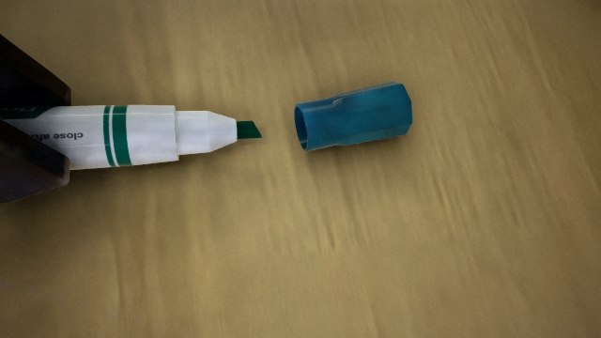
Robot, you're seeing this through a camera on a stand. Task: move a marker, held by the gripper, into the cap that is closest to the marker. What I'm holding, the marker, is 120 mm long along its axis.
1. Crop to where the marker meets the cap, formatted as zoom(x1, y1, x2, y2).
zoom(190, 40, 360, 210)
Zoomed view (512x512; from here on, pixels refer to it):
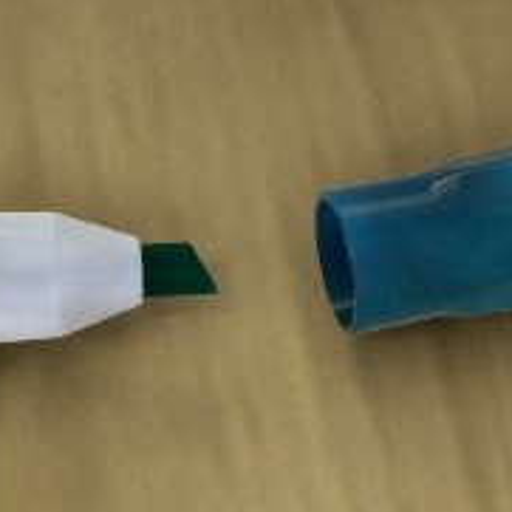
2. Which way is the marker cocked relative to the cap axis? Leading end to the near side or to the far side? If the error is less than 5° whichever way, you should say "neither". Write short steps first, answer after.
If it were straight, the marker would be seen about 81° from end-on
It's seen about 83° from end-on
Its back end leans 83 - 81 = 2° to the far side, so its leading end points to the near side
Final answer: neither
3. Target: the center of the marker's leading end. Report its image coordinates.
(216, 275)
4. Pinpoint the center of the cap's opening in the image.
(335, 263)
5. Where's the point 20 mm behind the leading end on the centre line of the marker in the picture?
(9, 285)
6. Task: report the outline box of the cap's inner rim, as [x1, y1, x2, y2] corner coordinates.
[316, 199, 355, 327]
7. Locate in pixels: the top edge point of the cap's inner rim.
(322, 199)
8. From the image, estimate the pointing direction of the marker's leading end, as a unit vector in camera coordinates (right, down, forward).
[0.98, -0.06, 0.20]
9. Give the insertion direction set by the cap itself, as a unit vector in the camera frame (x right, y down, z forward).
[0.95, -0.21, 0.21]
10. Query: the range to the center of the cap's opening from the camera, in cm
14.5 cm
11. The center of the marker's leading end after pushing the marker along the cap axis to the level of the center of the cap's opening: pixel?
(330, 252)
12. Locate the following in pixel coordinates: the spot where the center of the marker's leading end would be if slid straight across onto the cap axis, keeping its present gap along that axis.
(220, 286)
